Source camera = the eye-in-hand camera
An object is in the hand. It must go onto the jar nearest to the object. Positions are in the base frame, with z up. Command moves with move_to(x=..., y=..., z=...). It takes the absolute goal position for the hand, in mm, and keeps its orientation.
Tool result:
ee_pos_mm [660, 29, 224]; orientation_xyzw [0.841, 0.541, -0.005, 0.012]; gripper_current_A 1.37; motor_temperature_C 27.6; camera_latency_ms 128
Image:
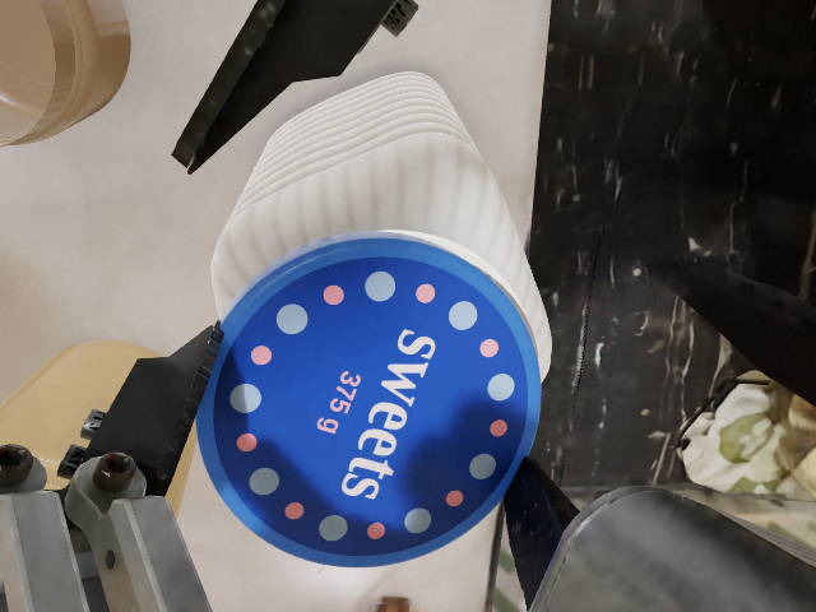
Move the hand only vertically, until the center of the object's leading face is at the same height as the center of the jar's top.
move_to(x=660, y=29, z=211)
